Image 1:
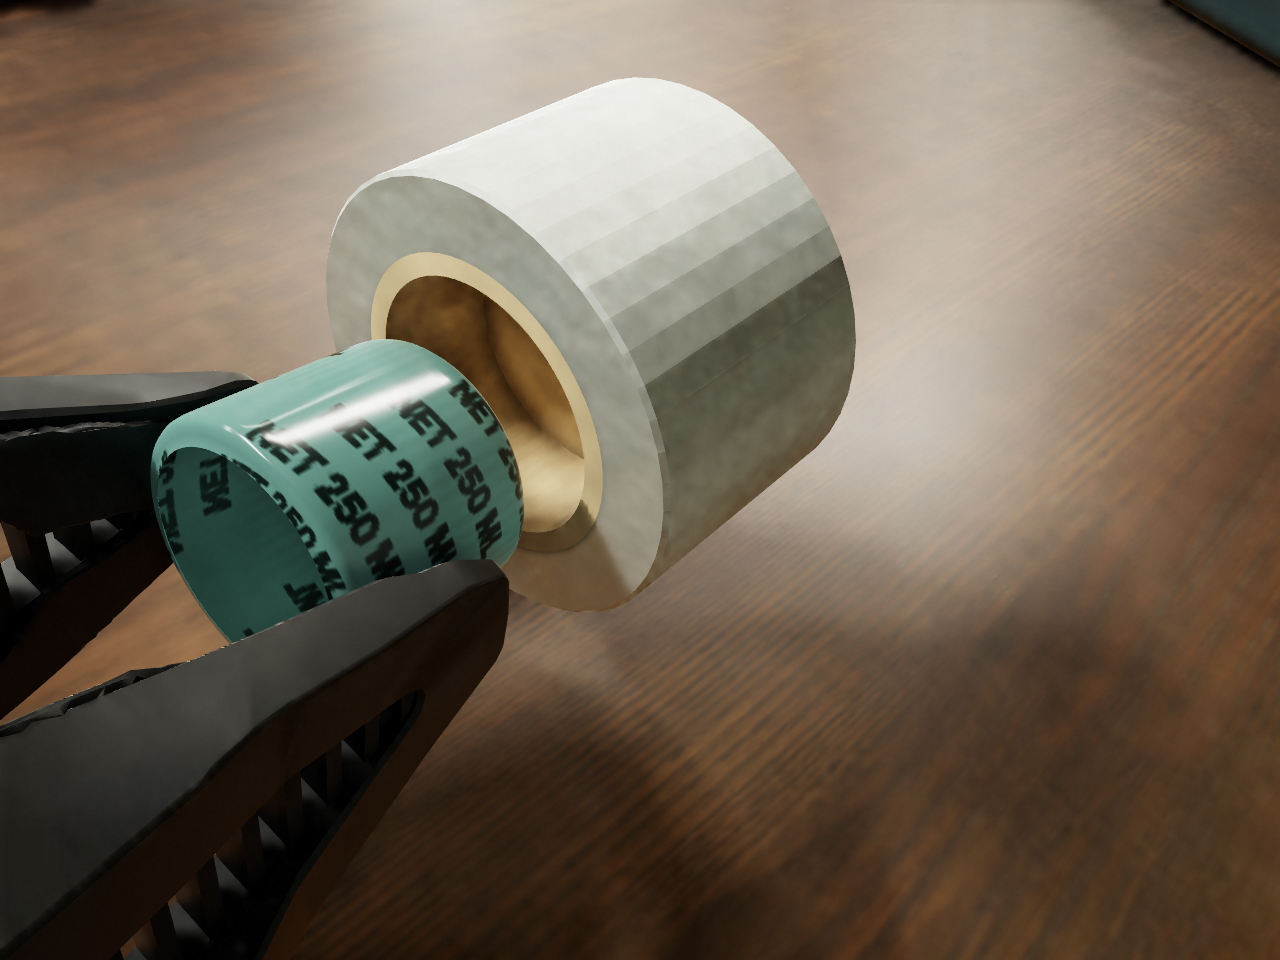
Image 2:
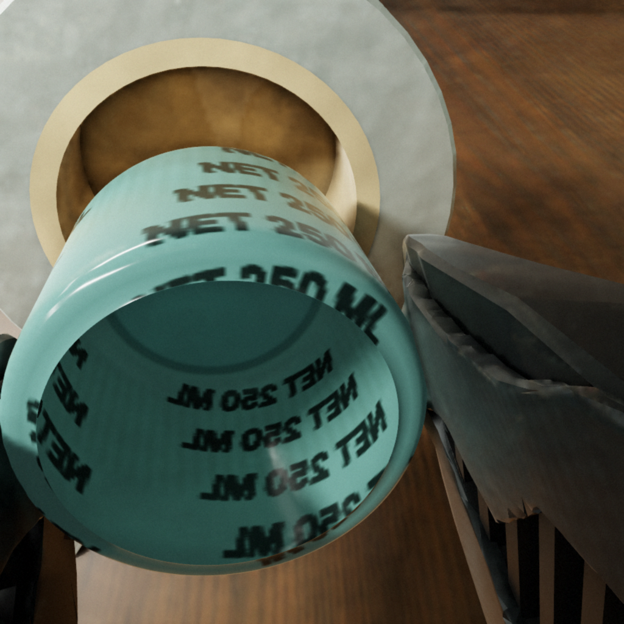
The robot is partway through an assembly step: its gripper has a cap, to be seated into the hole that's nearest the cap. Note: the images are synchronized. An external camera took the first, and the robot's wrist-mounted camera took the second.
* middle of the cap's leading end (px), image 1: (434, 455)
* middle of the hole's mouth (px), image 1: (479, 409)
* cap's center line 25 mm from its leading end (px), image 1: (268, 552)
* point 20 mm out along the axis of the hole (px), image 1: (348, 488)
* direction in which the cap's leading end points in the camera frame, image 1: [0.58, -0.43, 0.69]
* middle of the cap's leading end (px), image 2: (214, 278)
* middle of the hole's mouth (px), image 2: (211, 216)
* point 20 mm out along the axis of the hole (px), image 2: (211, 318)
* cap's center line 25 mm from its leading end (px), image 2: (223, 413)
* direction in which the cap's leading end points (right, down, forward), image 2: [-0.16, -0.48, 0.86]
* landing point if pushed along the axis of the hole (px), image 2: (213, 249)
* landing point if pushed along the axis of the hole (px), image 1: (473, 431)
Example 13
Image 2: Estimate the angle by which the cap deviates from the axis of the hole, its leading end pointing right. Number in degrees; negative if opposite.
-2
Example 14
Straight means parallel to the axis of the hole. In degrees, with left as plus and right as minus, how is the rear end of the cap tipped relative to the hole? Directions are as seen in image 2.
-2°
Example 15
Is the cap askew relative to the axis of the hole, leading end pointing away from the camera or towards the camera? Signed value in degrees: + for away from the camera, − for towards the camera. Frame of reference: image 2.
7
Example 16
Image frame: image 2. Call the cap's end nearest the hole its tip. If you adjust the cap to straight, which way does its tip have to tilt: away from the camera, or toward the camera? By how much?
Toward the camera, 7 degrees
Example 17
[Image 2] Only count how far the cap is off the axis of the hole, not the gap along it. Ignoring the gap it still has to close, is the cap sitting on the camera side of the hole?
No
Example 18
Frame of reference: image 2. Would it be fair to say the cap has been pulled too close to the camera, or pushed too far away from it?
pushed
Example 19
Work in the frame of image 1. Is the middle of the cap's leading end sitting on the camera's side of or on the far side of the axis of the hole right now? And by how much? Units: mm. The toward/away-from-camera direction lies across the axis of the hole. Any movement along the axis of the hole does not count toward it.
far side, 4.0 mm
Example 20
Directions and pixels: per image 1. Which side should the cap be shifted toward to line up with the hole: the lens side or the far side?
the lens side
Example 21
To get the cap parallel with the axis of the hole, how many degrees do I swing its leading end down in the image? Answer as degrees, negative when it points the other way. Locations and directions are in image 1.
-1
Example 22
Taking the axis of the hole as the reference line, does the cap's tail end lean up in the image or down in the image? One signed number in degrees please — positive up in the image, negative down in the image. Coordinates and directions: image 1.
1
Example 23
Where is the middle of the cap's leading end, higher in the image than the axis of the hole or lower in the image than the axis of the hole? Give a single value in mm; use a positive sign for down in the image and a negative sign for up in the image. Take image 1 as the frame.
1.9
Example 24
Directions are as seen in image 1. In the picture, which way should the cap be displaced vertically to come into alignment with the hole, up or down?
Up
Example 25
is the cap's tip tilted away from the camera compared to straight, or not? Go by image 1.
yes
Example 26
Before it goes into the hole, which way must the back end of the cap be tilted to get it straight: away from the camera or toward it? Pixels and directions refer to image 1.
The back end must be tilted 7° away from the camera.
